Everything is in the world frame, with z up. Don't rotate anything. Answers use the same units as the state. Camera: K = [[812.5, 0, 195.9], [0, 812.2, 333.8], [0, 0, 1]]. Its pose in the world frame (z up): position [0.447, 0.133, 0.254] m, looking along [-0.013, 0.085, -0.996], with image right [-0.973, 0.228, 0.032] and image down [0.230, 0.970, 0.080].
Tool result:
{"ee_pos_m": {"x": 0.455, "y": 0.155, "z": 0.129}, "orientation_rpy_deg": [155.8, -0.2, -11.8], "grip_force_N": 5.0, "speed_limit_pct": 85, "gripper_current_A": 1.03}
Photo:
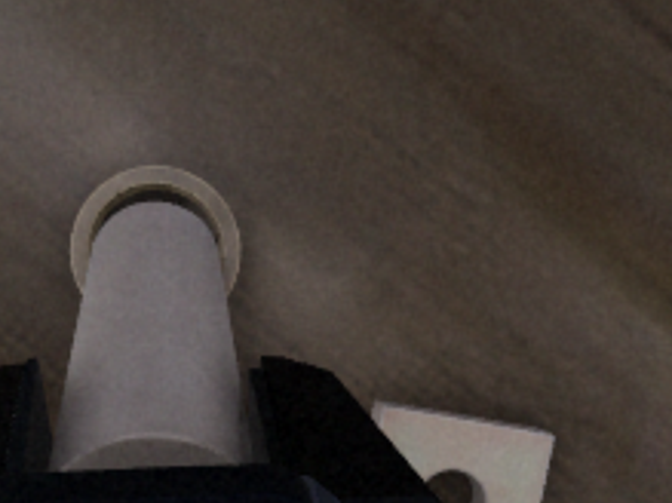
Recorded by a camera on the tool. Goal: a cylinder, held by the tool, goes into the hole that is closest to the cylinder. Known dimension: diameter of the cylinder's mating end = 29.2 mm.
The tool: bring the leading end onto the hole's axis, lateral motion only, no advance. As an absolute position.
{"x": 0.454, "y": 0.152, "z": 0.129}
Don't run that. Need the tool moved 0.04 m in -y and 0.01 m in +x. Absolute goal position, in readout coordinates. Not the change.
{"x": 0.465, "y": 0.115, "z": 0.129}
